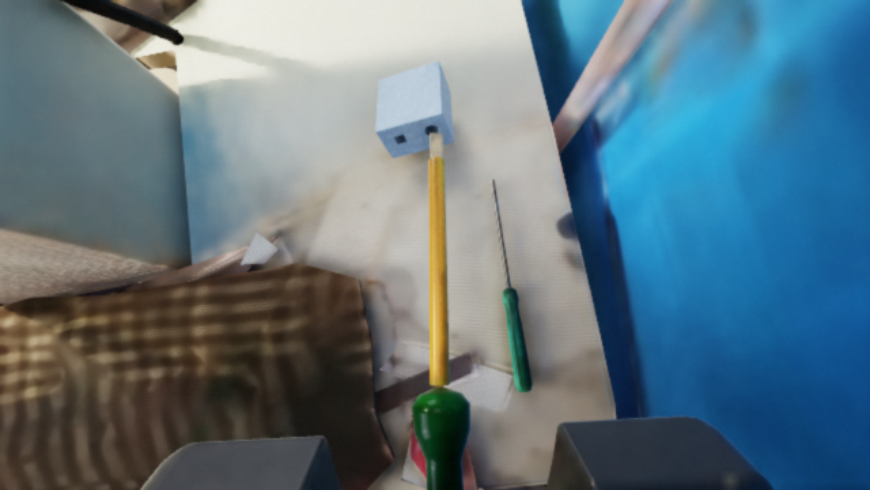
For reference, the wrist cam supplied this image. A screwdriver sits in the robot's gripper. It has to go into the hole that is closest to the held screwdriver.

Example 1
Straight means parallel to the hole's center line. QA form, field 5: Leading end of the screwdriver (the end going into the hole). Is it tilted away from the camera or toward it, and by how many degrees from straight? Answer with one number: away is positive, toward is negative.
-9°

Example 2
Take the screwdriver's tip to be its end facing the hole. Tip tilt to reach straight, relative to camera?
9° away from the camera.

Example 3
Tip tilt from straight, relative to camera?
9° toward the camera.

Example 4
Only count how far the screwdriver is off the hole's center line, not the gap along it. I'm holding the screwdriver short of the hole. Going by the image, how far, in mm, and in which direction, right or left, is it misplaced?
1.9 mm, right

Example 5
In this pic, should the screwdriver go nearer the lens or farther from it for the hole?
Farther
